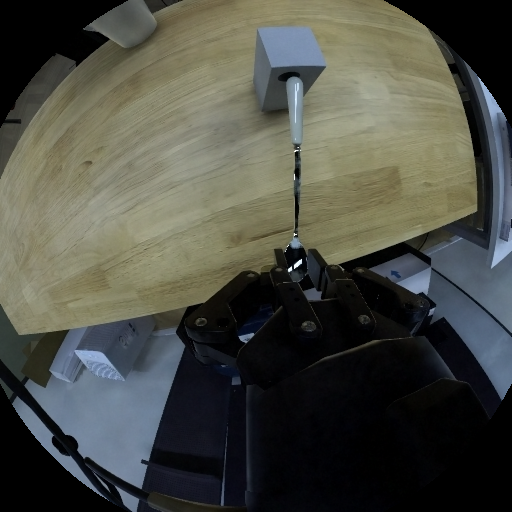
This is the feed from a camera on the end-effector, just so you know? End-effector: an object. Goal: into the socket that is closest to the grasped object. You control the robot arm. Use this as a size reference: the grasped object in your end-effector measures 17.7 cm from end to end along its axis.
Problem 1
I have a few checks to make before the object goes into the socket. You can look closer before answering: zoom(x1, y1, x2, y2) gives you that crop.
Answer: zoom(250, 40, 350, 140)
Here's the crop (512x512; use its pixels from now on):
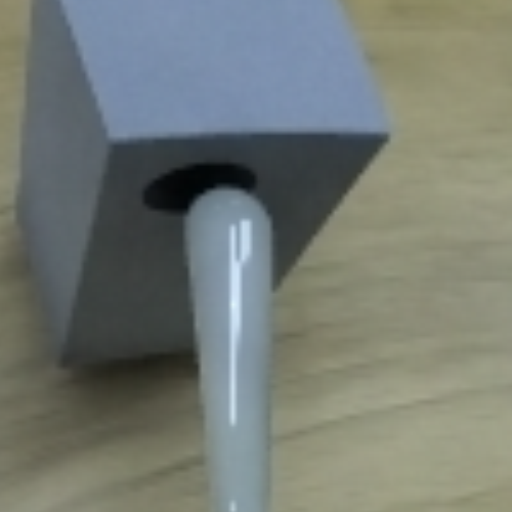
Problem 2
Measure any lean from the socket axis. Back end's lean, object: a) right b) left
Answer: b
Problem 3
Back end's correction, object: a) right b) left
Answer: a
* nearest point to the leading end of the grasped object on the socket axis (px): (203, 200)
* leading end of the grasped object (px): (226, 190)
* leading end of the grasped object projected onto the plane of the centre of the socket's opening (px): (222, 178)
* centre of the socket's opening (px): (199, 188)
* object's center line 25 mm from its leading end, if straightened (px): (266, 319)
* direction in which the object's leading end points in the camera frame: [-0.02, -0.92, -0.40]
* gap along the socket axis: 2.5 mm
